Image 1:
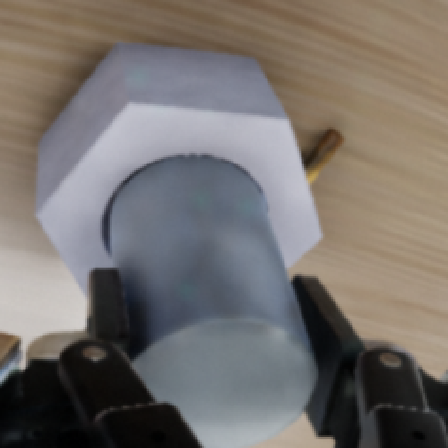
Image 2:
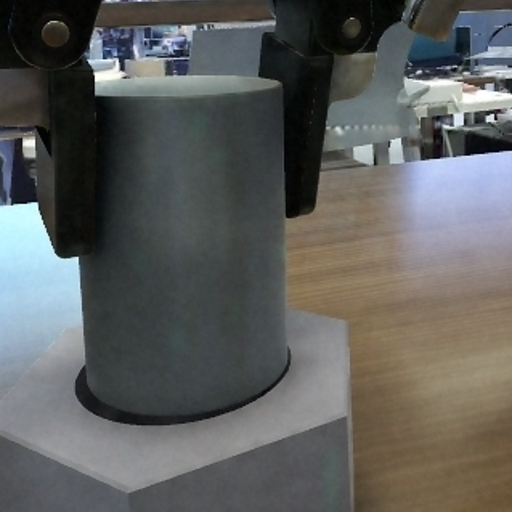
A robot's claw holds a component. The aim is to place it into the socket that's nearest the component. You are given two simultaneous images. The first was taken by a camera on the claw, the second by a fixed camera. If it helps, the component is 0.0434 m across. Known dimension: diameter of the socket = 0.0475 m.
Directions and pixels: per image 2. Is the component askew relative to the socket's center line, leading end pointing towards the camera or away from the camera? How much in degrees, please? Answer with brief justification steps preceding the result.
If it were straight, the component would be seen about 63° from end-on
It's seen about 63° from end-on
Its back end leans 63 - 63 = 0°
So: 0°
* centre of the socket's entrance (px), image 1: [186, 226]
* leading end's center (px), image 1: [187, 222]
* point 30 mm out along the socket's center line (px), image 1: [202, 299]
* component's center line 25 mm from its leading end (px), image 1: [199, 281]
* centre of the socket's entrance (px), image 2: [186, 364]
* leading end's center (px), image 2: [190, 362]
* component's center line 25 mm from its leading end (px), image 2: [185, 254]
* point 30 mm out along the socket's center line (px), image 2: [176, 237]
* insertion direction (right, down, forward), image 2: [0.04, 0.99, 0.16]
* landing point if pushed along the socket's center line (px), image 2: [190, 369]
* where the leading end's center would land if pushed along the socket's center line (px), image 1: [187, 218]
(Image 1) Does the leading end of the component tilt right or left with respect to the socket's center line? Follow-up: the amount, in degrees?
1° right
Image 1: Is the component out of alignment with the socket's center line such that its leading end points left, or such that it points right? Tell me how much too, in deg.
1° right
